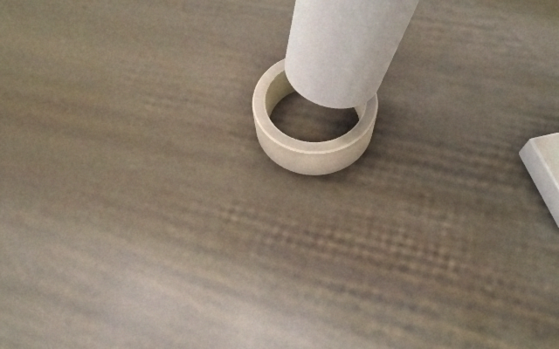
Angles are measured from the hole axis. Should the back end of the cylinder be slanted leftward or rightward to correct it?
It should be slanted leftward.
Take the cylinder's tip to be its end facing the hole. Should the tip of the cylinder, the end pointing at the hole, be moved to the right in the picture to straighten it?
Yes
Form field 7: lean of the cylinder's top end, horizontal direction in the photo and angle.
Right, 9°
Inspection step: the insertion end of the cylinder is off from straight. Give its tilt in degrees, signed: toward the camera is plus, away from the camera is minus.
4°
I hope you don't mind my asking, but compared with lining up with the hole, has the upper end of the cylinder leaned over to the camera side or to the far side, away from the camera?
Far side
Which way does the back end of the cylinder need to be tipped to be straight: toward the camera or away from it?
The back end needs to be tipped toward the camera.
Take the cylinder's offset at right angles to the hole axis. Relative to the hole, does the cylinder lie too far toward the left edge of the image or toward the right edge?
It lies too far toward the right edge.
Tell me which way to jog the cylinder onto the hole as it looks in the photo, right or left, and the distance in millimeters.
Left, 5.0 millimeters
